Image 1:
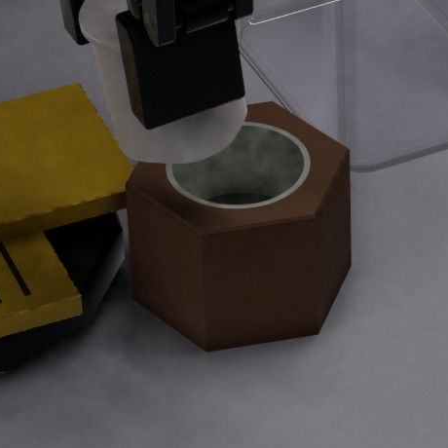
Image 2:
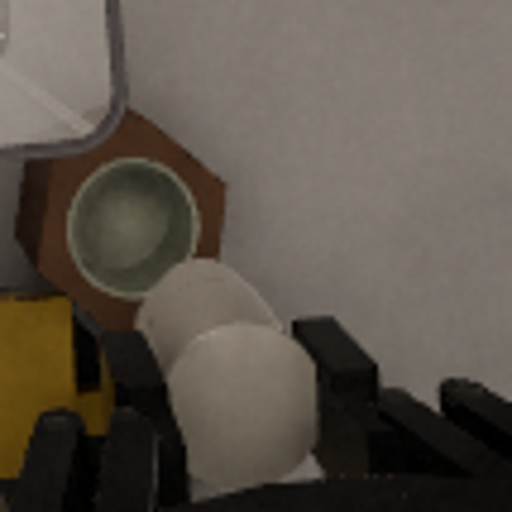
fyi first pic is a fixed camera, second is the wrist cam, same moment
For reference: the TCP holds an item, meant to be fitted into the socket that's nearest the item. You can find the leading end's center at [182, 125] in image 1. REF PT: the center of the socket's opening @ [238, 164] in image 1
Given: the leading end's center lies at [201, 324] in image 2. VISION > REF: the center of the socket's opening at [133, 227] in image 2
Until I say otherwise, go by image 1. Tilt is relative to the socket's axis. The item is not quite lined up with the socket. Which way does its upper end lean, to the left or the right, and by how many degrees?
To the left, 9°
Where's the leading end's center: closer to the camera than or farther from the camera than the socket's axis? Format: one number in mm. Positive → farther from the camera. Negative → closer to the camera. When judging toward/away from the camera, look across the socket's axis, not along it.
-11.1
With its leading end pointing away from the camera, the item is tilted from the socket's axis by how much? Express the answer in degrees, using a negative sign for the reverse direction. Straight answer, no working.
-2
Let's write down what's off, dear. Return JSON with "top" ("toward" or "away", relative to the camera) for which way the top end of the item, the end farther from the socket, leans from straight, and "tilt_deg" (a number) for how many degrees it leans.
{"top": "away", "tilt_deg": 2}
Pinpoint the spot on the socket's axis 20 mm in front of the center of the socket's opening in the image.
[234, 74]
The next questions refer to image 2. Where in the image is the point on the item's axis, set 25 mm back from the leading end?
[241, 403]
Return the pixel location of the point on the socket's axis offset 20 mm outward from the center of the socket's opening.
[163, 256]
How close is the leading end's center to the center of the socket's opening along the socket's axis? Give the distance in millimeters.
17.3 mm
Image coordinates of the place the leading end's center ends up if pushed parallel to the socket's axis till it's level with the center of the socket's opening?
[172, 294]
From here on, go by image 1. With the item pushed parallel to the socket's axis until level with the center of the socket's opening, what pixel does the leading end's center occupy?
[186, 204]
